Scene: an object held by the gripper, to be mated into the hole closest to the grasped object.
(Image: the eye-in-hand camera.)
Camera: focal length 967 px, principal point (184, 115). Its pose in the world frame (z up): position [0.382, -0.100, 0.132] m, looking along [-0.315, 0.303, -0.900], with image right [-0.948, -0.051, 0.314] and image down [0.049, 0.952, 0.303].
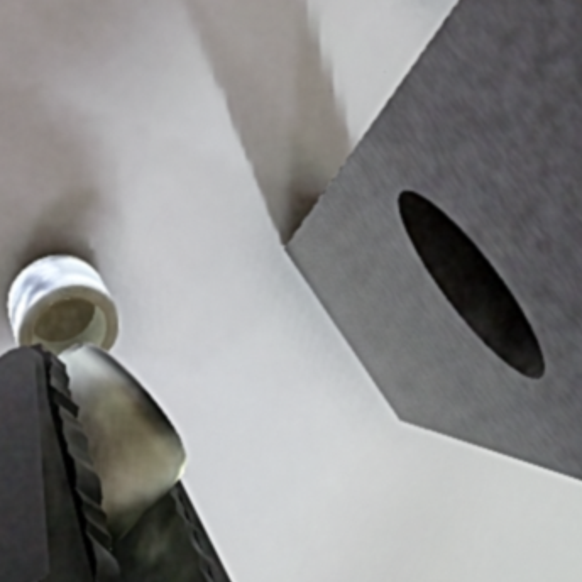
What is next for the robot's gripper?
Tilt the object's tail end 9 degrees toward the top of the picture and 13 degrees to the far side, pivoting on its leading end. Shift the object 7.2 mm toward the bottom of the picture and 11.2 mm to the near side. Then guide it straight in.
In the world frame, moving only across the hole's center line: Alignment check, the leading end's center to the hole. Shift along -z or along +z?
+z
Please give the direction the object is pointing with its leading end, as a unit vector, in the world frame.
[-0.83, -0.48, -0.27]
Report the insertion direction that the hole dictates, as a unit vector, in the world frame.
[-0.86, -0.52, 0.00]
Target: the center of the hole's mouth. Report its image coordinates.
(466, 283)
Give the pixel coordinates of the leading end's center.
(140, 396)
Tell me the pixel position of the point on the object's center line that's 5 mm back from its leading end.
(96, 436)
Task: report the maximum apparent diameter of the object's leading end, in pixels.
166
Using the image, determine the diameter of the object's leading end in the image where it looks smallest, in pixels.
25
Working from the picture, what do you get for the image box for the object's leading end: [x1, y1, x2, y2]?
[87, 333, 195, 461]
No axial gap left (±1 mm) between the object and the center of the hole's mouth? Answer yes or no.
no
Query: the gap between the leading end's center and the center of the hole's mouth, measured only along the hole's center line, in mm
26.9
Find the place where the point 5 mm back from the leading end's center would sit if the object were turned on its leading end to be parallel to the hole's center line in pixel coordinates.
(91, 429)
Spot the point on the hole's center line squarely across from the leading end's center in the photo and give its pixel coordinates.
(178, 481)
